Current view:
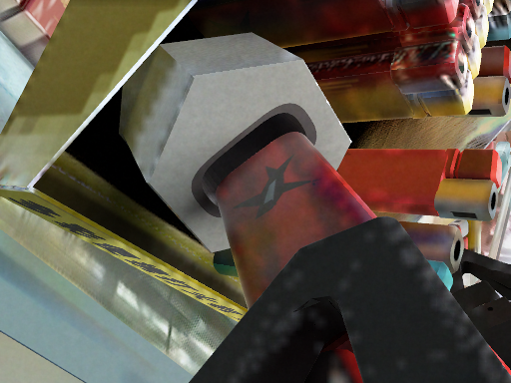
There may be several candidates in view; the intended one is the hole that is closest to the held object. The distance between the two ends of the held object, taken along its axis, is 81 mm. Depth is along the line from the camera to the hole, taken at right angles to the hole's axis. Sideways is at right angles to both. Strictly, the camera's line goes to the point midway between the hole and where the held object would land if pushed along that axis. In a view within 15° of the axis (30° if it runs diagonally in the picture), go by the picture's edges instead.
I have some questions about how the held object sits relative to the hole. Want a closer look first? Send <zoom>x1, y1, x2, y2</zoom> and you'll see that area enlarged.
<zoom>150, 80, 430, 360</zoom>
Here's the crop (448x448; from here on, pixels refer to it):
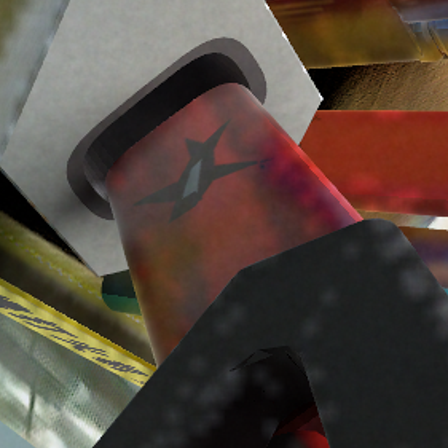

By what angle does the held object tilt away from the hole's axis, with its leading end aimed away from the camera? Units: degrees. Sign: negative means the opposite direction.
10

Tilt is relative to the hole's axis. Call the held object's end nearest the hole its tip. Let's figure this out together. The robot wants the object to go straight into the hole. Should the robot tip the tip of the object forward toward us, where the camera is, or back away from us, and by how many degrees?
Forward toward us, 10 degrees.

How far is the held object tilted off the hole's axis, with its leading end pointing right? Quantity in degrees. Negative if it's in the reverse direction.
6

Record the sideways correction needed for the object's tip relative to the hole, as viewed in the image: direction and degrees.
Left, 6°
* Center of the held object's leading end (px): [182, 146]
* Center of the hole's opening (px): [168, 130]
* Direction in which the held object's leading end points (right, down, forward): [-0.17, -0.37, 0.91]
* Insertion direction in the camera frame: [-0.35, -0.41, 0.84]
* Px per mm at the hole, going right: 7.2
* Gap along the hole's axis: 6 mm
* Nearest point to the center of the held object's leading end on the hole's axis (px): [183, 146]
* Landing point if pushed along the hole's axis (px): [167, 131]
